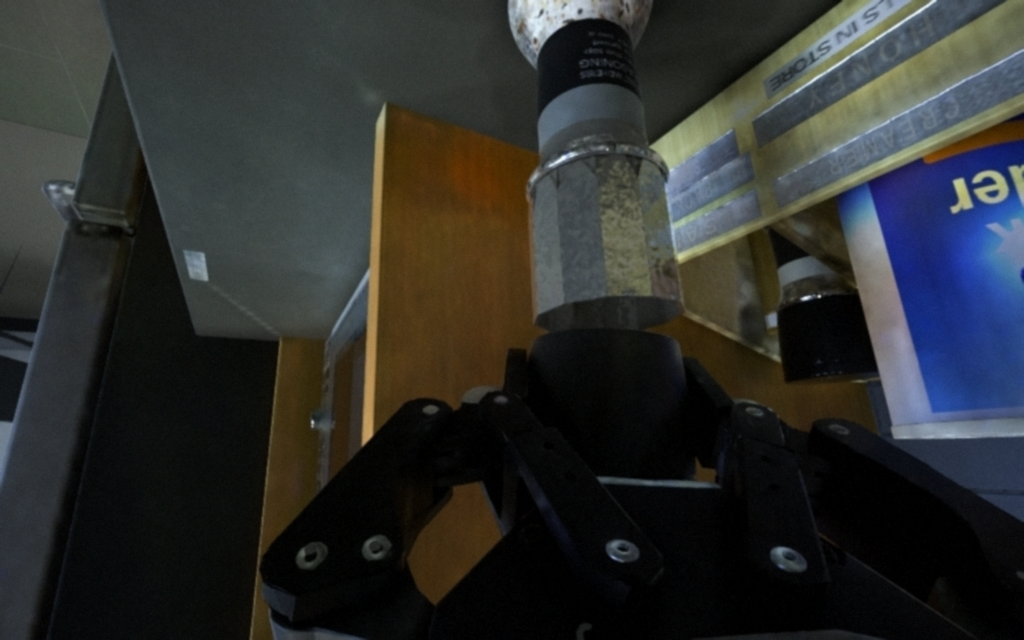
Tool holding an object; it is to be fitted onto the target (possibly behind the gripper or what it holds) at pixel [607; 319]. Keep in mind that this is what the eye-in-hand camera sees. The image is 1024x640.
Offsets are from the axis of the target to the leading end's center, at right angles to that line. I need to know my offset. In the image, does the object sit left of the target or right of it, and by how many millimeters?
Left of it, 2.4 mm
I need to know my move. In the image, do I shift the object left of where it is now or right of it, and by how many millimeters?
Right of it, 2.4 mm
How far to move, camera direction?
9.8 mm toward the camera.
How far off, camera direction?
9.8 mm too far from the camera.
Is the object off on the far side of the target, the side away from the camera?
Yes
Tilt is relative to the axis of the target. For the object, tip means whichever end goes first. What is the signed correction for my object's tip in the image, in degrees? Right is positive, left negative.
-5.3°
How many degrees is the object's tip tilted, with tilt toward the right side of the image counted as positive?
5.3°
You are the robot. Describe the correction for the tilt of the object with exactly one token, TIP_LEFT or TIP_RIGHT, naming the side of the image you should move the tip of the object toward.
TIP_LEFT
